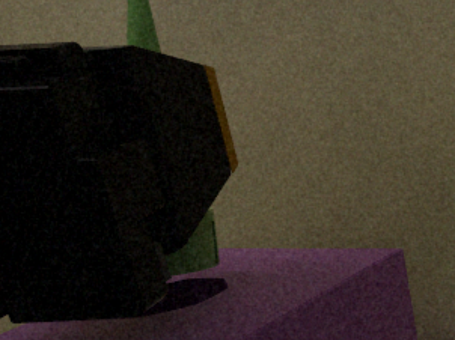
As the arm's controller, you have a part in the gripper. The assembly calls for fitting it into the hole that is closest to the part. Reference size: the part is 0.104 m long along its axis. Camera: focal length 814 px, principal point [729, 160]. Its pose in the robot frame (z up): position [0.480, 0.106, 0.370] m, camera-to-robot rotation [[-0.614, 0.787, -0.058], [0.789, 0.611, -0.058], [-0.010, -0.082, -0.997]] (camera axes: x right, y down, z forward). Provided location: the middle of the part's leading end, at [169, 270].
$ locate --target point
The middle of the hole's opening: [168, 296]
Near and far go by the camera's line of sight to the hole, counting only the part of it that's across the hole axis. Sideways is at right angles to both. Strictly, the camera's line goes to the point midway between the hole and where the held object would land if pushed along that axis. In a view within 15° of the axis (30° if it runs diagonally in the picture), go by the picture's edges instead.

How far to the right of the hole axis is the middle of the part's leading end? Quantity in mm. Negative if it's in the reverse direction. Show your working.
Leading end at [169, 270], hole at [168, 296]
Gap along the axis ≈ 8.6 mm
Pushed straight in, it lands at [174, 293]
Its miss has a component of 6.8 px to the right
Scale that way ≈ 3.51 px/mm
Offset = 6.8 / 3.51 = 1.9 mm
=> 1.9
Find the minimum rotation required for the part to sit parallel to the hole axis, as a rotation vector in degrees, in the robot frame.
[-5, 6, 0]
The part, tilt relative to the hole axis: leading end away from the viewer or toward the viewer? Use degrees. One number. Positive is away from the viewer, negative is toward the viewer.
-6
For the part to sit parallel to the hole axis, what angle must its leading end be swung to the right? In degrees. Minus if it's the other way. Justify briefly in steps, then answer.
Leading end at [169, 270]
50 mm back along its center line: [153, 126]
If it were straight, that would be at [137, 129]
The difference has a component of 16.3 px to the right
At about 3.6 px/mm, that's 16.3 / 3.6 = 4.5 mm
Its tail end leans asin(4.5 / 50) = 5° that way, so its leading end points to the left
=> 5
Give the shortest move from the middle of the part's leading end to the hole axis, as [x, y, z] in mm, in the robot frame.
[0.9, 0.2, 2.6]
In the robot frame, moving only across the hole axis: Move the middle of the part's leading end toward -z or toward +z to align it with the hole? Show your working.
Move to the right ≈ -1.9 mm, along [-0.67, 0.48, -0.57]
Move away from the viewer ≈ -1.9 mm, along [0.22, -0.60, -0.77]
z: -1.9 × -0.57 + -1.9 × -0.77 = 2.5 mm
=> +z
